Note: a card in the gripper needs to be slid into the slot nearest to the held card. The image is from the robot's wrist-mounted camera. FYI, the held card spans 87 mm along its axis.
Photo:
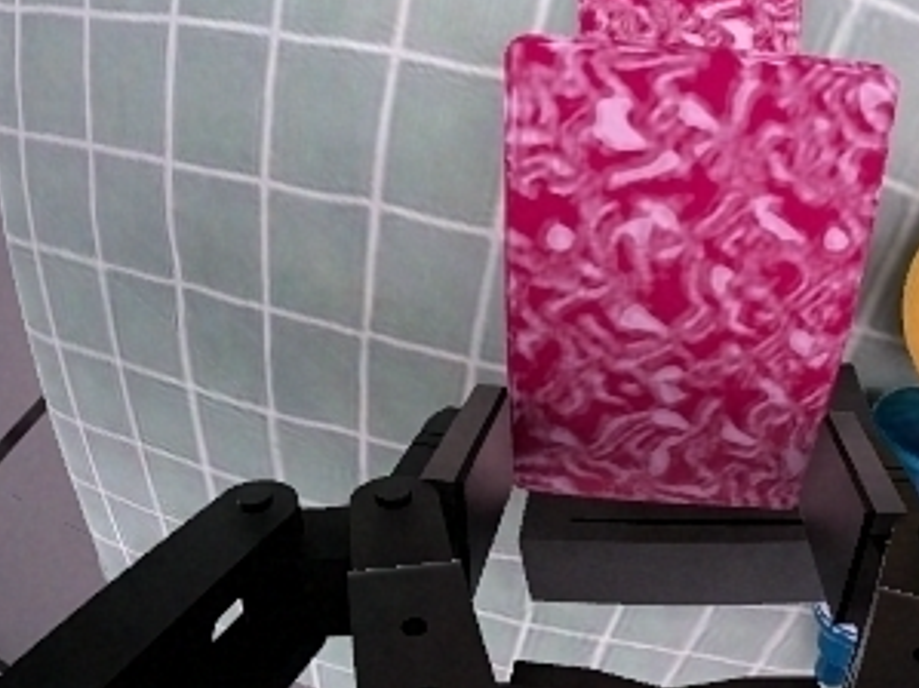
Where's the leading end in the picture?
[656, 502]
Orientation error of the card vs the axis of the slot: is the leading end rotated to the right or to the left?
Left
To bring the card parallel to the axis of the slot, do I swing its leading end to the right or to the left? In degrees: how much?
Right, 5°
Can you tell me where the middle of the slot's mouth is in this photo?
[691, 521]
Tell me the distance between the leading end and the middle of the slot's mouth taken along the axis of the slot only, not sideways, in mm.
25.5 mm
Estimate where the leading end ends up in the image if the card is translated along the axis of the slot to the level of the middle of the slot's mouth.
[656, 579]
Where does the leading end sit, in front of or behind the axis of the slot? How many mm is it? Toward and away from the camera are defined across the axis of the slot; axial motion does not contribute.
In front, 18.3 mm
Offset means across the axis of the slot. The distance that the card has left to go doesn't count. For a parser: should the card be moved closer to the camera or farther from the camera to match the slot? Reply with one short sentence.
It should be moved farther from the camera.
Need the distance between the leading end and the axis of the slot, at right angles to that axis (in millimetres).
19.9 mm
